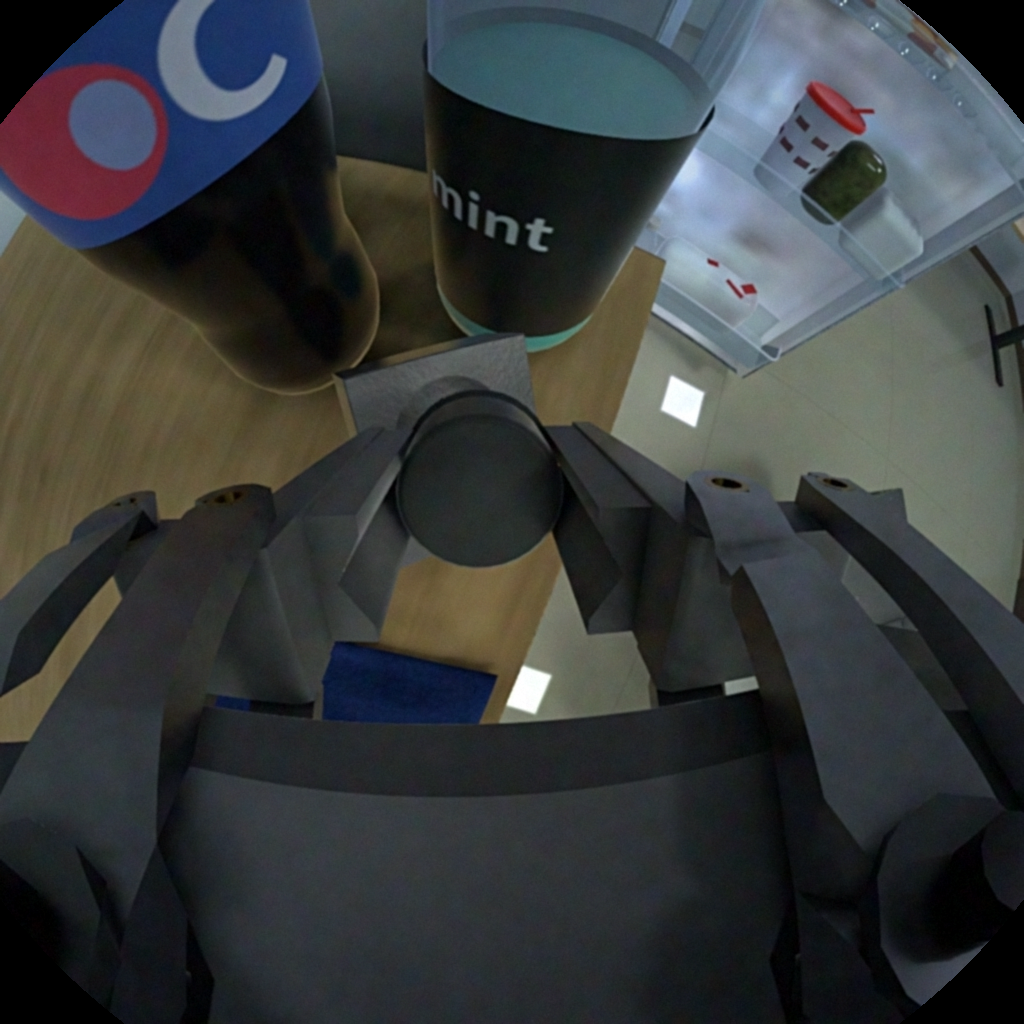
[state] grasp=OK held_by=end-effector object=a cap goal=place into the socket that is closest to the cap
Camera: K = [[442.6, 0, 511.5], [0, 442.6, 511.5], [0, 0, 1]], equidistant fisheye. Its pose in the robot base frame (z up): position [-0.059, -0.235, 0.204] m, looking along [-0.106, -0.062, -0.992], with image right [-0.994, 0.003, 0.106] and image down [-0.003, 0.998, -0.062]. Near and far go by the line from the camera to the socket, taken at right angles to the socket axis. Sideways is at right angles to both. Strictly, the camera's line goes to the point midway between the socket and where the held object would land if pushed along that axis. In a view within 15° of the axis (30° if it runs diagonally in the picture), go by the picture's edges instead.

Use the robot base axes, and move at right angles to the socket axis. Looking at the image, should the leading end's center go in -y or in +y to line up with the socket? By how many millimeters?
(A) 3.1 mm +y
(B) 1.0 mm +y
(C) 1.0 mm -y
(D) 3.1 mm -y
C
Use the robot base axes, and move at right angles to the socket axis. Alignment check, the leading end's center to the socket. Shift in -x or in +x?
-x
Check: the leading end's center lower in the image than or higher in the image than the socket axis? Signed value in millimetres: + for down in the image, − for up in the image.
2.9
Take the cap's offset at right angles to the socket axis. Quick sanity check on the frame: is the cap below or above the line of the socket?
Below
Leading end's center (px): [478, 461]
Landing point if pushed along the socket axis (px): [437, 437]
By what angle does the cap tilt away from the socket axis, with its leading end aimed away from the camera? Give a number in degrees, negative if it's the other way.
19
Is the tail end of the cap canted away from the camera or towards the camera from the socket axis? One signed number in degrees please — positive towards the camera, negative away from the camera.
19
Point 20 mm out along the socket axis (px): [478, 449]
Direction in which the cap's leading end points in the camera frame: [-0.09, -0.40, 0.91]
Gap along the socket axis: 31.8 mm
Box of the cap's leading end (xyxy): [405, 388, 551, 528]
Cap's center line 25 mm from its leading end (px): [480, 497]
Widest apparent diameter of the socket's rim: 120 px
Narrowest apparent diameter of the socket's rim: 108 px
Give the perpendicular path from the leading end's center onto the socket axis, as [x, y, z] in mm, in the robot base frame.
[-4.9, -1.0, -1.8]
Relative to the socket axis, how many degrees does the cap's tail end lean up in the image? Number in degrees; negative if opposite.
-14
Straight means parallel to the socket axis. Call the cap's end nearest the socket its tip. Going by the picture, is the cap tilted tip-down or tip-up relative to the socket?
tip-up
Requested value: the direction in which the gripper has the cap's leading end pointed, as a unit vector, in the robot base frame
[-0.01, -0.46, -0.89]
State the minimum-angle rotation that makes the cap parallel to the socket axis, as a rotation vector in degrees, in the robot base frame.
[1, -21, 11]
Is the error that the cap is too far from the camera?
No
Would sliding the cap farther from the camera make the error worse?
No
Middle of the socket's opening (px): [453, 435]
